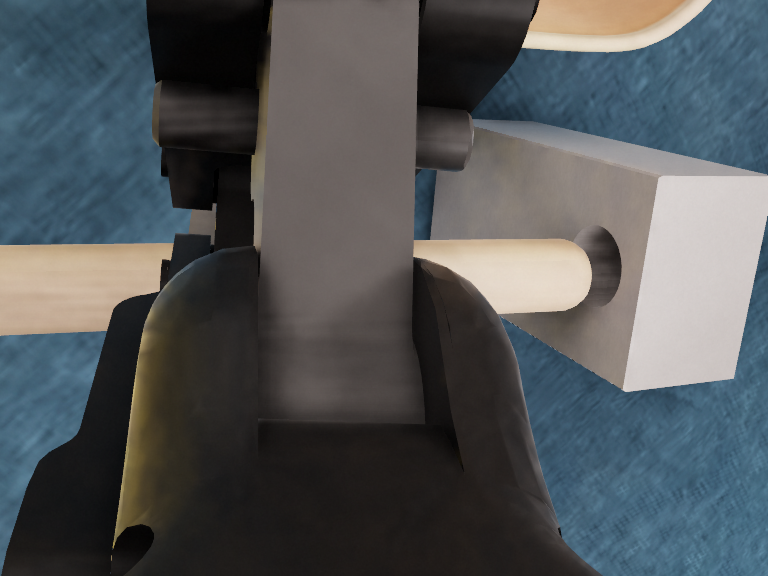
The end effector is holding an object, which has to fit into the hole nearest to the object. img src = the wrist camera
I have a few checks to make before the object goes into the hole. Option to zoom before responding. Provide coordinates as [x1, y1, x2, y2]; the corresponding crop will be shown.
[470, 190, 680, 400]
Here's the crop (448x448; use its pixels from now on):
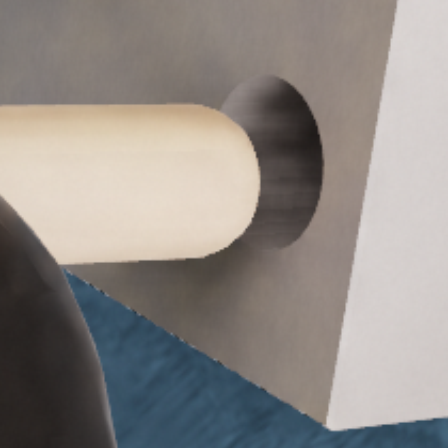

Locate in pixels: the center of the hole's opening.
[264, 163]

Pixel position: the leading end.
[235, 179]

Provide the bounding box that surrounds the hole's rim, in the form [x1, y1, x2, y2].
[210, 74, 323, 250]

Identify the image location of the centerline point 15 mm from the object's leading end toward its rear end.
[103, 183]

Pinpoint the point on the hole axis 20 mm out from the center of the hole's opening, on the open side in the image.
[93, 171]

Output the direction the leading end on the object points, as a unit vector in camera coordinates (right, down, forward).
[0.92, -0.03, 0.39]

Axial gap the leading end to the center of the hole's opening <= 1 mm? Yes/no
no

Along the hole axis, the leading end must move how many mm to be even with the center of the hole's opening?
3.4 mm

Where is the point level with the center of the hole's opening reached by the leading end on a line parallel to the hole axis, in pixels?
[262, 178]

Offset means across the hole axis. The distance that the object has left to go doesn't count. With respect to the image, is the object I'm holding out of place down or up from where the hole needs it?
down

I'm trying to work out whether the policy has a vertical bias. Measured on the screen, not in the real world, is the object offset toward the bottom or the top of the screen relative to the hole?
Bottom

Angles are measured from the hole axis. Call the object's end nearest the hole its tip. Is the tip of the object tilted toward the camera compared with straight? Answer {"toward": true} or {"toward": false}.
{"toward": true}

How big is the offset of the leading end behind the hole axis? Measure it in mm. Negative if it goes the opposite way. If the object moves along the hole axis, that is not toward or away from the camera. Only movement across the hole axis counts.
0.4
